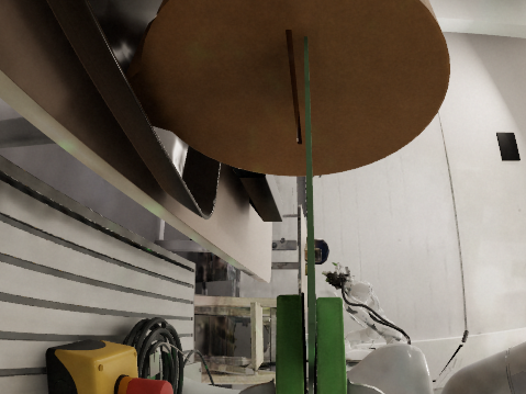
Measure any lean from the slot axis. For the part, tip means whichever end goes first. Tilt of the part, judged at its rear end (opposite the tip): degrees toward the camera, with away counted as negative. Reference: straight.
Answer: 13°
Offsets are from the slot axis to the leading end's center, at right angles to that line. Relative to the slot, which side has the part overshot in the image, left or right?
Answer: Right
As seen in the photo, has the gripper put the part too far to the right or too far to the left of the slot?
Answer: It has put it too far to the right.
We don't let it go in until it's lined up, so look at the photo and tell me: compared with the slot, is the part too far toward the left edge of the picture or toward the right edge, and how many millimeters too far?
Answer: Toward the right edge, 5.8 mm
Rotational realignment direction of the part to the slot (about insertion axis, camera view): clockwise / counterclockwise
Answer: counterclockwise
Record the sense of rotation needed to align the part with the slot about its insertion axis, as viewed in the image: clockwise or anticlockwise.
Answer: anticlockwise
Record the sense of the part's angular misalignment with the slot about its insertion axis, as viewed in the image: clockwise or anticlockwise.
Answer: clockwise
